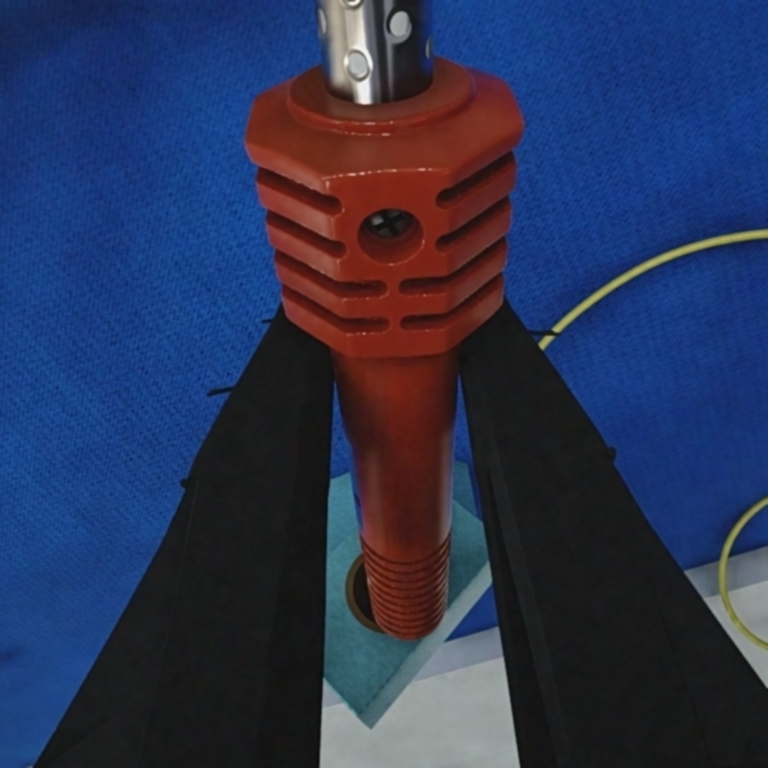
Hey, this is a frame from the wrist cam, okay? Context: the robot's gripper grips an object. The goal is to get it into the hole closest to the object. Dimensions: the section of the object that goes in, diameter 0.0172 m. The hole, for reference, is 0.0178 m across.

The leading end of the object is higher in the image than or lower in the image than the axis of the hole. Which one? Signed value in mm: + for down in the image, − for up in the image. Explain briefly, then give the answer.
Leading end at (409, 603), hole at (389, 586)
Gap along the axis ≈ 8.3 mm
Pushed straight in, it lands at (409, 612)
Its miss has a component of 25.7 px down in the image
Scale that way ≈ 4.31 px/mm
Offset = 25.7 / 4.31 = 6.0 mm
Answer: 6.0
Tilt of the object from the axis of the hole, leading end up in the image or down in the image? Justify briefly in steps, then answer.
Leading end at (409, 603)
50 mm back along its center line: (402, 474)
If it were straight, that would be at (403, 527)
The difference has a component of 55.6 px up in the image
At about 5.86 px/mm, that's 55.6 / 5.86 = 9.5 mm
Its tail end leans asin(9.5 / 50) = 11° that way, so its leading end points down in the image
Answer: Down
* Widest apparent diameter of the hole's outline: 75 px
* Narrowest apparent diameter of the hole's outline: 73 px
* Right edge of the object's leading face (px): (446, 603)
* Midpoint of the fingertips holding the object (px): (394, 332)
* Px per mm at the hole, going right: 4.1
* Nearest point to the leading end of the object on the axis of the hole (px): (387, 577)
